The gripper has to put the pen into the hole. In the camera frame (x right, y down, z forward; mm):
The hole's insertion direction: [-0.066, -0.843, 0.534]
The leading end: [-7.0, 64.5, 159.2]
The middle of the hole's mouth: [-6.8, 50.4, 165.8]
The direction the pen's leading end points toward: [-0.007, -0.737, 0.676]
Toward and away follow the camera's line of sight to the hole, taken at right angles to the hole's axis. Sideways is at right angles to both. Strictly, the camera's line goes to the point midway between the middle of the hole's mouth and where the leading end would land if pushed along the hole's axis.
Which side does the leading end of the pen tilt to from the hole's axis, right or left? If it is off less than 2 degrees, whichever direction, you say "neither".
right
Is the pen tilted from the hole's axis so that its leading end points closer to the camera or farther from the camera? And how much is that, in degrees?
10 degrees farther
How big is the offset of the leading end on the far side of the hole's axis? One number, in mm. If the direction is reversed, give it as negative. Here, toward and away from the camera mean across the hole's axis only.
1.9
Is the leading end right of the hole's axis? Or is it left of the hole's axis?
left
